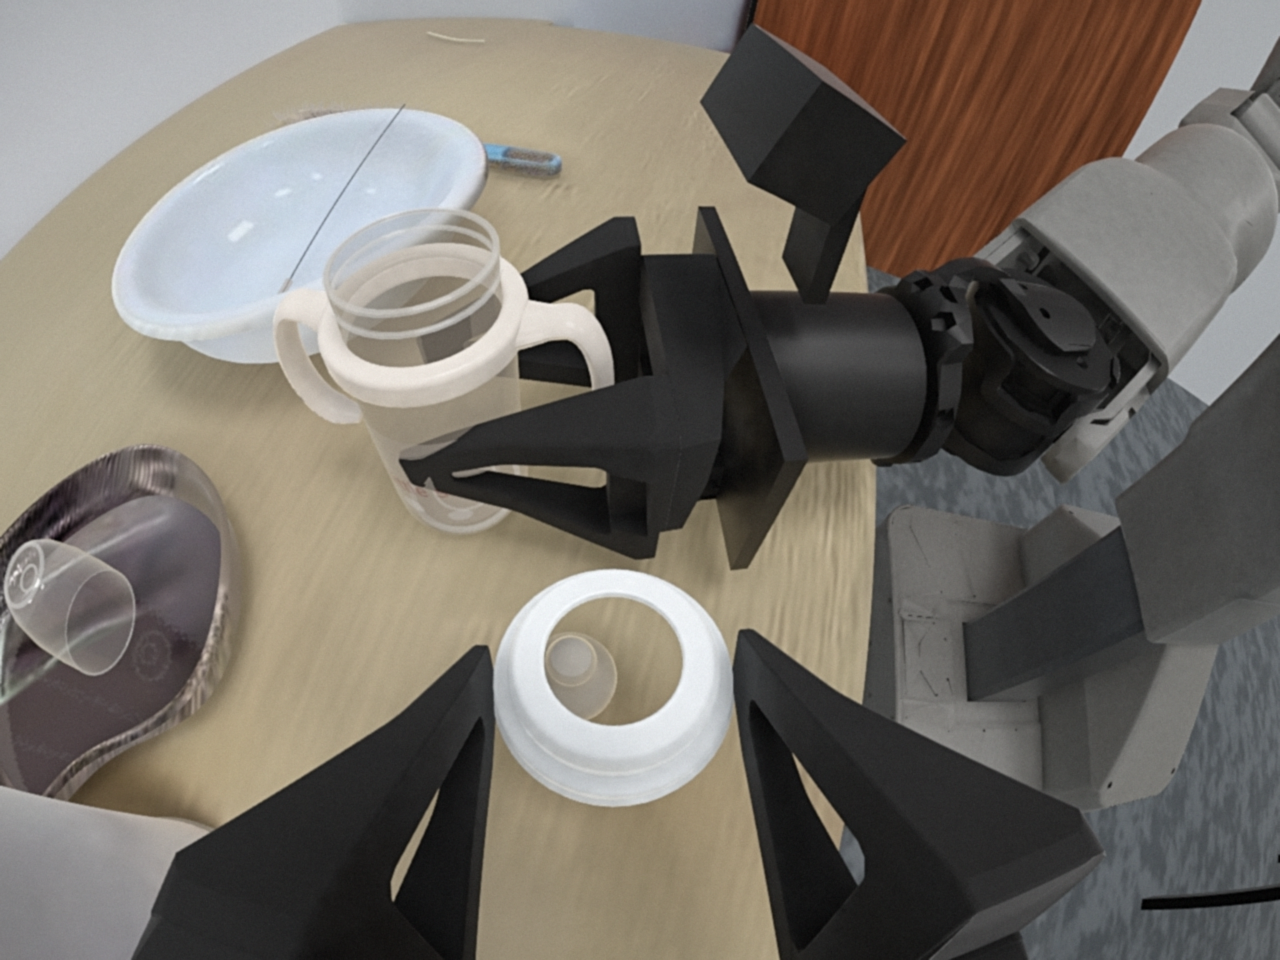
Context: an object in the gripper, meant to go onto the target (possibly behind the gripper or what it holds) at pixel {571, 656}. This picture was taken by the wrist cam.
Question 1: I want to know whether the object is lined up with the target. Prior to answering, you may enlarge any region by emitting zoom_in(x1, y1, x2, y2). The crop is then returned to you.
zoom_in(420, 540, 800, 920)
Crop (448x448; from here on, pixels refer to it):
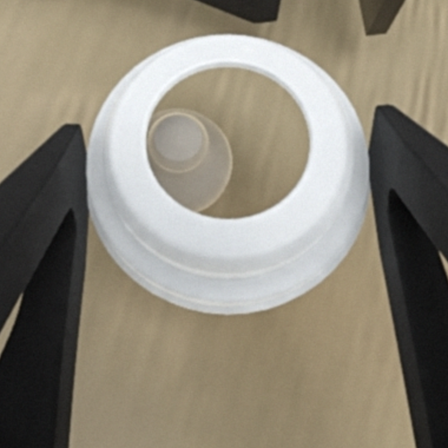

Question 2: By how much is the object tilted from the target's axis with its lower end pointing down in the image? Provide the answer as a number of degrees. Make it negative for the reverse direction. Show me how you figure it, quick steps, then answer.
Lower end at [227, 175]
20 mm back along its center line: [228, 144]
If it were straight, that would be at [236, 153]
The difference has a component of 8.2 px up in the image
At about 6.23 px/mm, that's 8.2 / 6.23 = 1.3 mm
Its rear end leans asin(1.3 / 20) = 4° that way, so its lower end points down in the image
Answer: 4

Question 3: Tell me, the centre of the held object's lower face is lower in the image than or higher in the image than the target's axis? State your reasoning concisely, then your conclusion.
Lower end at [227, 175], target at [178, 136]
Gap along the axis ≈ 7.7 mm
Pushed straight on, it lands at [224, 181]
Its miss has a component of 43.1 px down in the image
Scale that way ≈ 4.93 px/mm
Offset = 43.1 / 4.93 = 8.7 mm
Answer: Lower

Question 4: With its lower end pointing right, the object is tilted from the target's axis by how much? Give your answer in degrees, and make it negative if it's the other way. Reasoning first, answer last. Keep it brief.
Lower end at [227, 175]
20 mm back along its center line: [228, 144]
If it were straight, that would be at [236, 153]
The difference has a component of 8.7 px left
At about 6.48 px/mm, that's 8.7 / 6.48 = 1.3 mm
Its rear end leans asin(1.3 / 20) = 4° that way, so its lower end points right
Answer: 4

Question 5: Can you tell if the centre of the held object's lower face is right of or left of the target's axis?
Right

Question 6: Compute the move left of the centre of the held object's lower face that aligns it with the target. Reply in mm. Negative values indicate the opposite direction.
9.4

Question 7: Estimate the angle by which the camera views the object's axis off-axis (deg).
14°

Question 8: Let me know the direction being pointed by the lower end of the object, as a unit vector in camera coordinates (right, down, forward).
[-0.05, 0.58, 0.81]
